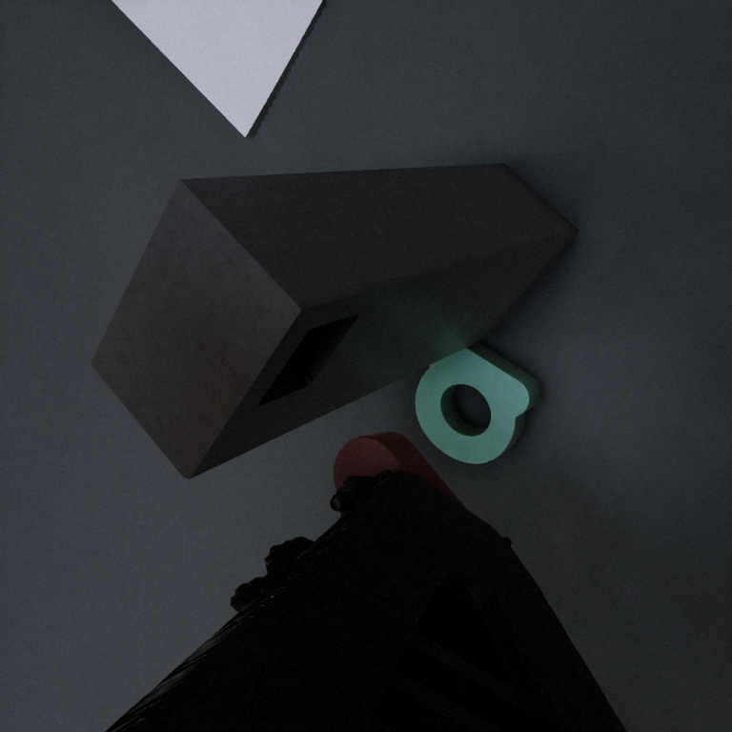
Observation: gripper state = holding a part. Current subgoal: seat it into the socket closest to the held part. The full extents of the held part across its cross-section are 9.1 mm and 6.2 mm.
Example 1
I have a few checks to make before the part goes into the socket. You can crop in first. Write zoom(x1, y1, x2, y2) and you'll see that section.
zoom(160, 230, 440, 510)
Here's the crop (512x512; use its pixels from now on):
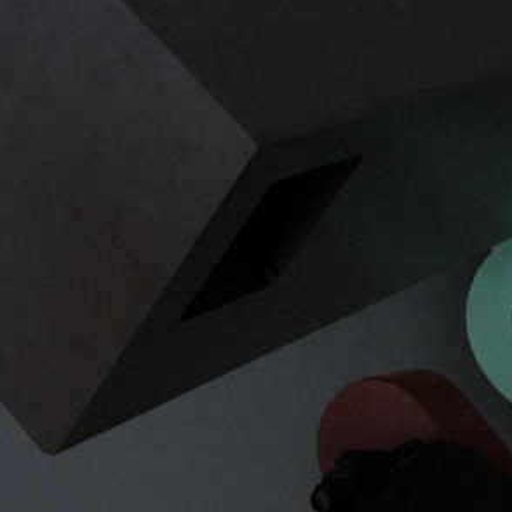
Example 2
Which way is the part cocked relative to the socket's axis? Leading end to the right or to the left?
right
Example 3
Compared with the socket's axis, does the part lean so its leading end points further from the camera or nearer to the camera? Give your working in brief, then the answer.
If it were straight, the part would be seen about 79° from end-on
It's seen about 73° from end-on
Its back end leans 79 - 73 = 6° nearer to the camera, so its leading end points further from the camera
Final answer: further
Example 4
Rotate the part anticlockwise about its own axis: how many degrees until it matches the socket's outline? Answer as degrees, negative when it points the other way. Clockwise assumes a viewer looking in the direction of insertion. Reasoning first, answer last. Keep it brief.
Across its leading end, its midline runs from (326, 424) to (390, 355)
Matched to the socket, that would run from (331, 422) to (385, 356)
So it's rolled about 9° clockwise
Final answer: +9
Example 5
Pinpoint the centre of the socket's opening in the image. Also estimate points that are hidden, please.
(272, 237)
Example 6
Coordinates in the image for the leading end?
(357, 390)
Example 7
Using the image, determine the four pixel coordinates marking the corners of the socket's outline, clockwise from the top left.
(272, 182), (368, 151), (272, 284), (175, 325)
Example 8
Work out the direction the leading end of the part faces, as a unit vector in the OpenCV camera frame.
[-0.60, -0.72, 0.35]
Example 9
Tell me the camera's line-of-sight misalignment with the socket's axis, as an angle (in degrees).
73 degrees
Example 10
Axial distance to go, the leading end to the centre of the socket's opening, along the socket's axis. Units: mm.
11.5 mm
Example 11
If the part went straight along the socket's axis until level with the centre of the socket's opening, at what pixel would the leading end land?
(243, 264)
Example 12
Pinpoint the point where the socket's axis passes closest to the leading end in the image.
(387, 363)
